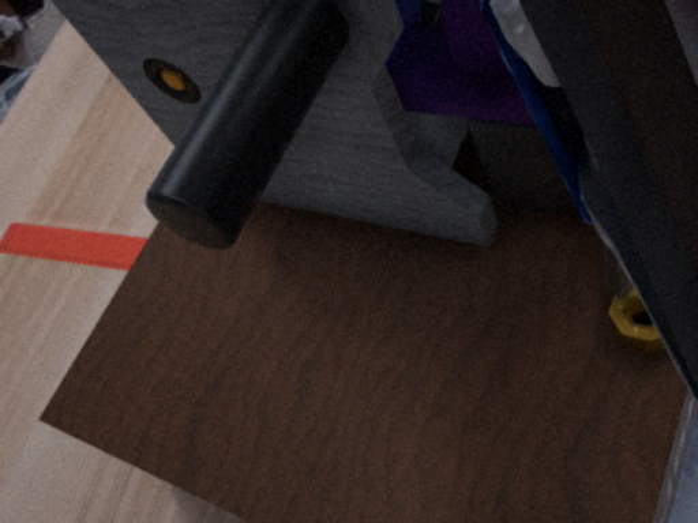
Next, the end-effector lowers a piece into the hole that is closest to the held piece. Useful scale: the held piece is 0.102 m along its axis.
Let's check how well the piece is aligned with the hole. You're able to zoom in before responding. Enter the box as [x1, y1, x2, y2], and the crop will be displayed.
[558, 230, 698, 370]
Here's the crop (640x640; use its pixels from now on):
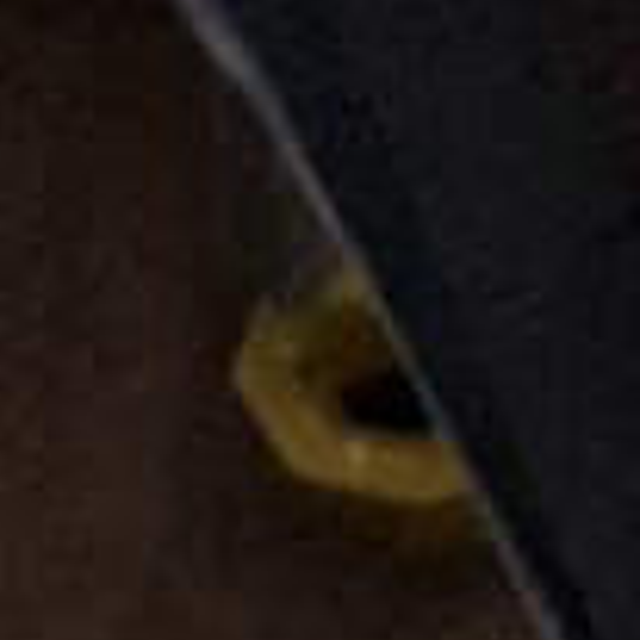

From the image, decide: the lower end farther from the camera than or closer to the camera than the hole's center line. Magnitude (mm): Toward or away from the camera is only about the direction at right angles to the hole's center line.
3.1 mm farther

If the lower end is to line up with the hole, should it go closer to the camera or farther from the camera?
closer

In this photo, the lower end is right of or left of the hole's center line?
left

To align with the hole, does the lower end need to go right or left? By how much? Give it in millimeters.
4.9 mm right

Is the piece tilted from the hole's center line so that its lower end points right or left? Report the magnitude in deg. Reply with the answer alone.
1° left

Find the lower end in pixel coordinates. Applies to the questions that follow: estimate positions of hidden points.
(296, 304)

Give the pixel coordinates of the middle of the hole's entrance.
(398, 361)

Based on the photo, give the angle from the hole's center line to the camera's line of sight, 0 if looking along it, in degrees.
27

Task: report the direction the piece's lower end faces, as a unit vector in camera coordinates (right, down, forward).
[0.33, 0.50, 0.80]

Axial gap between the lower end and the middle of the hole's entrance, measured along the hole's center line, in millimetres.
1.1 mm

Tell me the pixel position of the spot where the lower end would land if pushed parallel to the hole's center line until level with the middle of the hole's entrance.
(297, 313)
